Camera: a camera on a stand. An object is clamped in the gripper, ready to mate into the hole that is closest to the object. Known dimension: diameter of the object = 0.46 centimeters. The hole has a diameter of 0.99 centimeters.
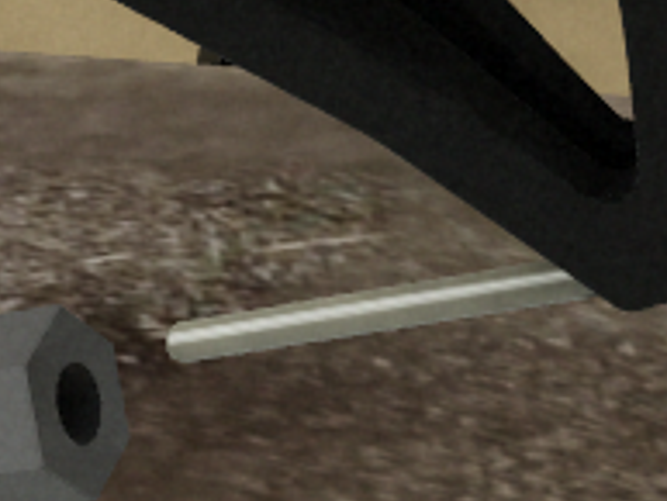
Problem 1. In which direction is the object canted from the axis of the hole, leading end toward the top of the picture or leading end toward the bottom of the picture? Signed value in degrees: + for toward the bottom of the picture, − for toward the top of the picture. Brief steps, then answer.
Leading end at (173, 343)
30 mm back along its center line: (414, 304)
If it were straight, that would be at (413, 306)
The difference has a component of 2.1 px toward the top of the picture
At about 9.3 px/mm, that's 2.1 / 9.3 = 0.2 mm
Its back end leans asin(0.2 / 30) = 0° that way
Final answer: 0

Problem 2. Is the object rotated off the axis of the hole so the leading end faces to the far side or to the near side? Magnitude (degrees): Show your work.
Leading end at (173, 343)
30 mm back along its center line: (414, 304)
If it were straight, that would be at (413, 306)
The difference has a component of 1.1 px to the far side
At about 3.65 px/mm, that's 1.1 / 3.65 = 0.3 mm
Its back end leans asin(0.3 / 30) = 1° that way, so its leading end points to the near side
Final answer: Near side, 1 degree
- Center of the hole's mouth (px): (79, 403)
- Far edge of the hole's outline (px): (101, 399)
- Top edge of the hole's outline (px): (73, 361)

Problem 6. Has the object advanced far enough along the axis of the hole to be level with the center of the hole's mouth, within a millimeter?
No
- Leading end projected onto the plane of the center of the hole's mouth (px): (84, 357)
